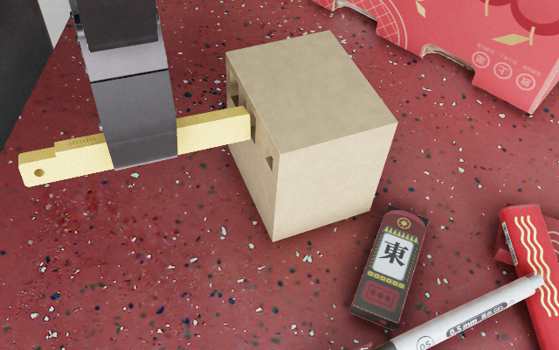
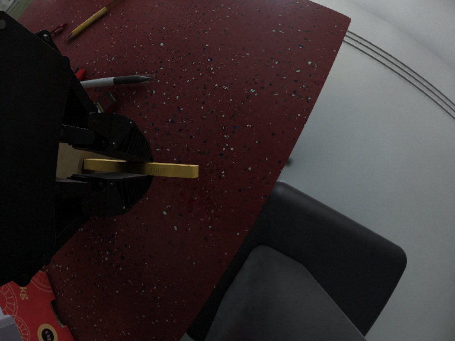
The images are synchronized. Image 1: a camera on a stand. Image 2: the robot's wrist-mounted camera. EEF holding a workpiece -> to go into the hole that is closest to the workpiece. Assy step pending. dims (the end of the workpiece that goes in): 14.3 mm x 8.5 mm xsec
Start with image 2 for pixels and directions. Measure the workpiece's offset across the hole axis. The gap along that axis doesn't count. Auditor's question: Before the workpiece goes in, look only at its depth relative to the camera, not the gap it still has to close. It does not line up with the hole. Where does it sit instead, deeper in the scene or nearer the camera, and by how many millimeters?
Nearer the camera, 3.6 mm
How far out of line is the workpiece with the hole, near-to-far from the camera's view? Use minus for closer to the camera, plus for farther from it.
-3.6 mm
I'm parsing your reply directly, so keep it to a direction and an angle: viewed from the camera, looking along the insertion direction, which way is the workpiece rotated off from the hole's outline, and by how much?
counterclockwise 14°
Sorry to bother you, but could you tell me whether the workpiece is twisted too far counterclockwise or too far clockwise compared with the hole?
Counterclockwise
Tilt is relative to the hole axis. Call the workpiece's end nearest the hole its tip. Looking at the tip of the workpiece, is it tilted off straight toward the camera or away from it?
Away
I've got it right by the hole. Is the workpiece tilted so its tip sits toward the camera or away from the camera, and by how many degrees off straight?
Tip away from the camera, 2°
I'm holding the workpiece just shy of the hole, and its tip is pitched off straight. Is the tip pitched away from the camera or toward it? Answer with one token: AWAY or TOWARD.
AWAY
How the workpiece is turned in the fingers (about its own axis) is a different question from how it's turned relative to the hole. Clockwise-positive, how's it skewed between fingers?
-6°
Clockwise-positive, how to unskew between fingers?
+6°
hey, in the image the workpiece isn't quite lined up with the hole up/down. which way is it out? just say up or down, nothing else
up
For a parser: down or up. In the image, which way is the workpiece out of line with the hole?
up
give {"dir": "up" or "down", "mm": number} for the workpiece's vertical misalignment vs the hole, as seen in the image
{"dir": "up", "mm": 3.3}
